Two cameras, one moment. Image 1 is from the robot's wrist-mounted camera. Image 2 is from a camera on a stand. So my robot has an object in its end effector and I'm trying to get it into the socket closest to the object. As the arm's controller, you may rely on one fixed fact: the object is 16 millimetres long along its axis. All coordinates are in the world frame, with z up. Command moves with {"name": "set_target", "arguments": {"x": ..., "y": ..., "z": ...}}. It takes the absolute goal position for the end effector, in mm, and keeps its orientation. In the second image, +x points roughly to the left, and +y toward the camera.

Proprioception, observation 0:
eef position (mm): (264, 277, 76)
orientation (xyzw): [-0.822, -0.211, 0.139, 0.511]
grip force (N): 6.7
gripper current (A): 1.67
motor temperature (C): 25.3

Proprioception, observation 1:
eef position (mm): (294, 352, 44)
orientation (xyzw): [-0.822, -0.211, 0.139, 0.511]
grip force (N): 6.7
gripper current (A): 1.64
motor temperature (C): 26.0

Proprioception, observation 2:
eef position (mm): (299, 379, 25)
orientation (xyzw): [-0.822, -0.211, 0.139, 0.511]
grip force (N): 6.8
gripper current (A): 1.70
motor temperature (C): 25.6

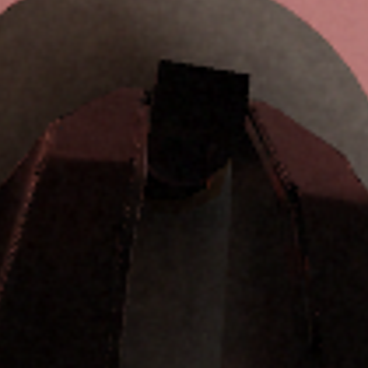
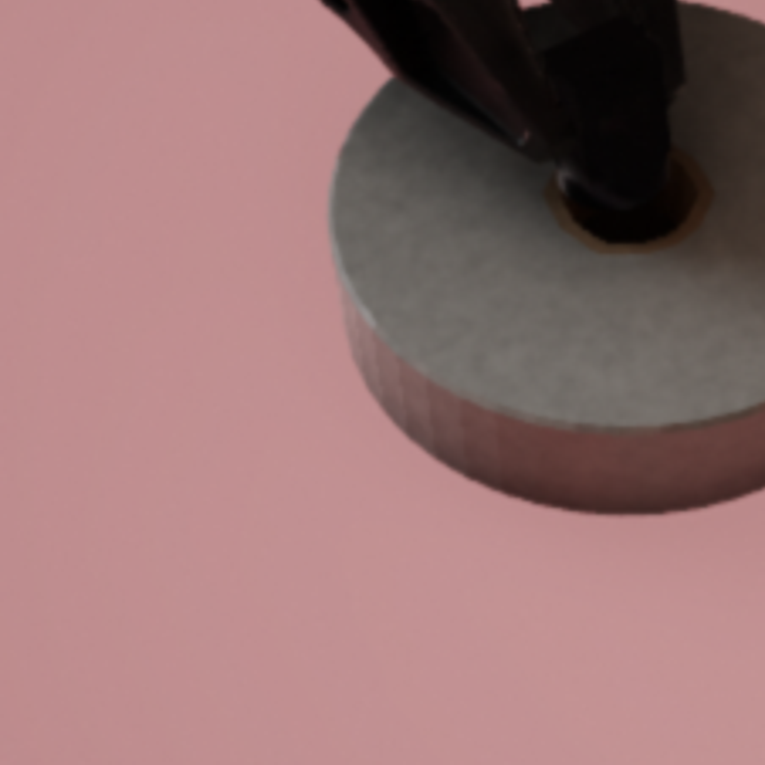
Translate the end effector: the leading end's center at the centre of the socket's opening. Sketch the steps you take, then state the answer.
Now at (299, 379, 25)
Move by (-2, -1, -3)
x: 299 - 2 = 297
y: 379 - 1 = 378
z: 25 - 3 = 22
So: {"name": "set_target", "arguments": {"x": 297, "y": 378, "z": 22}}
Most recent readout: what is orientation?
[-0.822, -0.211, 0.139, 0.511]
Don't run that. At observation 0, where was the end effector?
(264, 277, 76)
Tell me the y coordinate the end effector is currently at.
379 mm
